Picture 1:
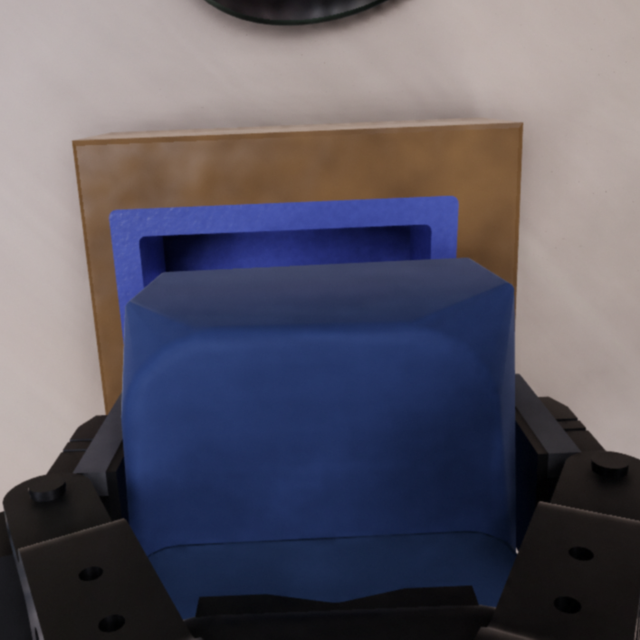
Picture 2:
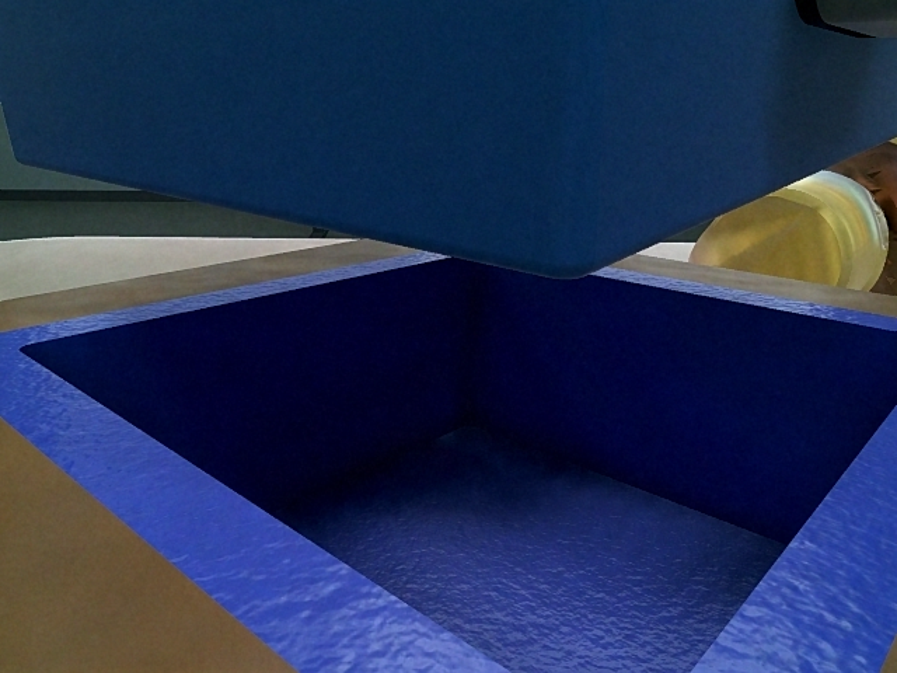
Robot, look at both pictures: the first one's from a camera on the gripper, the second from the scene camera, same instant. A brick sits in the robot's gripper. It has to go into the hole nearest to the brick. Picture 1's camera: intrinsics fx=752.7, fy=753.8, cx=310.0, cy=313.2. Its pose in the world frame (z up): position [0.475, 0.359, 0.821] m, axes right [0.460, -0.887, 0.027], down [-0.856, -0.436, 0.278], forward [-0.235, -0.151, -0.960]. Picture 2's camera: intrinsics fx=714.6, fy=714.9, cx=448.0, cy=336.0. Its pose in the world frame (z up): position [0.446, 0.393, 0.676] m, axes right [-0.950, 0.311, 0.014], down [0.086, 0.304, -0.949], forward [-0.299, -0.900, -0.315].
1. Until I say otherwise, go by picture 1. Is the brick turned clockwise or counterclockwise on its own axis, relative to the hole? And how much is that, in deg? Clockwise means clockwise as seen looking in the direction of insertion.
0°
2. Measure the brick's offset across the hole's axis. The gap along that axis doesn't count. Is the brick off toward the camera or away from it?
away
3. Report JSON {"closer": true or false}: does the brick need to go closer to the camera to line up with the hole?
{"closer": true}
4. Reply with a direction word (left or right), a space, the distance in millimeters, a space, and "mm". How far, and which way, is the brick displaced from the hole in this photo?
right 6.3 mm
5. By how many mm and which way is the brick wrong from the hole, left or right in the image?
6.3 mm right
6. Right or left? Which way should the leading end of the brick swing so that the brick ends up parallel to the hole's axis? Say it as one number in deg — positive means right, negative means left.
-1
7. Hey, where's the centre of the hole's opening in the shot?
(292, 371)
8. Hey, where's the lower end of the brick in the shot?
(322, 416)
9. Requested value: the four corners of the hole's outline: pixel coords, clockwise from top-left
(138, 236), (430, 224), (428, 491), (165, 503)
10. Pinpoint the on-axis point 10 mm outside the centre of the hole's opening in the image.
(292, 386)
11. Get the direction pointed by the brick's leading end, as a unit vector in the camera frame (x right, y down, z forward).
[-0.01, -0.21, 0.98]
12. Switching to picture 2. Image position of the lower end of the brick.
(480, 148)
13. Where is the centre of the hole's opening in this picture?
(499, 344)
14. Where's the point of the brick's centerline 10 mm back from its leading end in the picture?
(478, 42)
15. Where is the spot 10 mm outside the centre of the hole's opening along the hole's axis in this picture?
(503, 246)
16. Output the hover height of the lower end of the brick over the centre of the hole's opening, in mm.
18.6 mm
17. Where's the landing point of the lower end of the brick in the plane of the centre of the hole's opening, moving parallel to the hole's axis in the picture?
(475, 323)
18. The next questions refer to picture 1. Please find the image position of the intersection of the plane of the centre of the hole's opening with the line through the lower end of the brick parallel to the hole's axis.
(319, 384)
